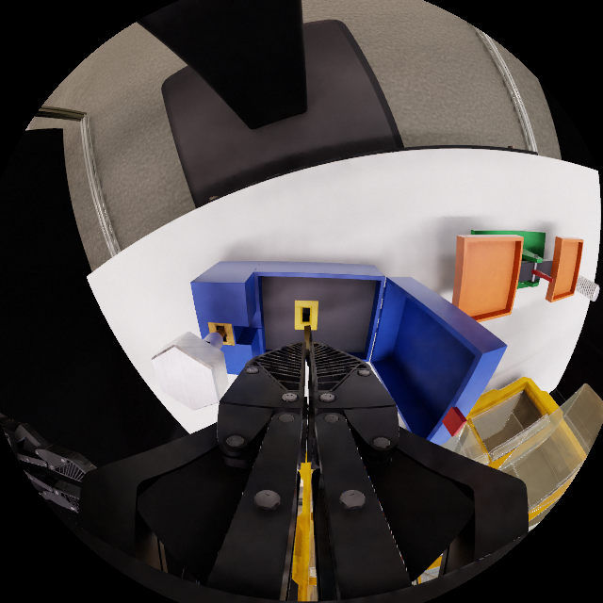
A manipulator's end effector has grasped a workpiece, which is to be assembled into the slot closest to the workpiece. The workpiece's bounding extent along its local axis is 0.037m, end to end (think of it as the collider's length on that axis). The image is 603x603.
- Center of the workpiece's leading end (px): (308, 333)
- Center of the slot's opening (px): (306, 315)
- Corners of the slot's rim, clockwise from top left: (301, 307), (311, 307), (310, 324), (301, 323)
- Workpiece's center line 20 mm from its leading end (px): (308, 346)
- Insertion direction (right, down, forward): [0.04, -0.42, 0.91]
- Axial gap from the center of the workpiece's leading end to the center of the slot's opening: 24.5 mm
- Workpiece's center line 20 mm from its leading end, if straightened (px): (307, 350)
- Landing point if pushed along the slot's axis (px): (308, 316)

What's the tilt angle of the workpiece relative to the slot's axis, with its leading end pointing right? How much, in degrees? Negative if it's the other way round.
0

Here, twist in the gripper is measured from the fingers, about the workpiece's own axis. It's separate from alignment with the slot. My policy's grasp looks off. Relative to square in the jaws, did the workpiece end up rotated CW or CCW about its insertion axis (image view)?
CCW

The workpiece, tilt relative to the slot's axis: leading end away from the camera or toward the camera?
Away

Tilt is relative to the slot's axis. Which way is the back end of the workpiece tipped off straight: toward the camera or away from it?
The back end is tipped toward the camera.

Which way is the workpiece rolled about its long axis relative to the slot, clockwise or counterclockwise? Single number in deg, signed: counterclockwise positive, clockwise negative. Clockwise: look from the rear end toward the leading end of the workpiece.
9
